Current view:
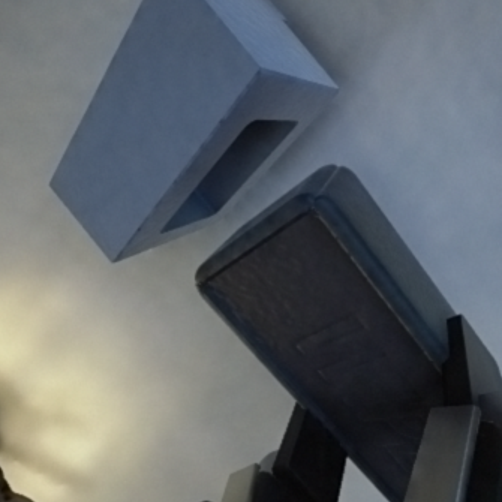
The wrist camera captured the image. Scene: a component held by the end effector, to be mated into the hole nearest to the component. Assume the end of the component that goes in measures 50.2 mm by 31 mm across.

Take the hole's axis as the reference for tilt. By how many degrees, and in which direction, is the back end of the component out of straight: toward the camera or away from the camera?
13.3°, away from the camera

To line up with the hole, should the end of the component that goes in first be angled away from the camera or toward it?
away

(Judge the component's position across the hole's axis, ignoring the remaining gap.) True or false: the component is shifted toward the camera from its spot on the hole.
True

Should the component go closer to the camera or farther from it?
Farther

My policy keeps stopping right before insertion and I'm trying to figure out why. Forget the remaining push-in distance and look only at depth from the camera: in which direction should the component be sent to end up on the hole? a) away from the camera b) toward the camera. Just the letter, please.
a
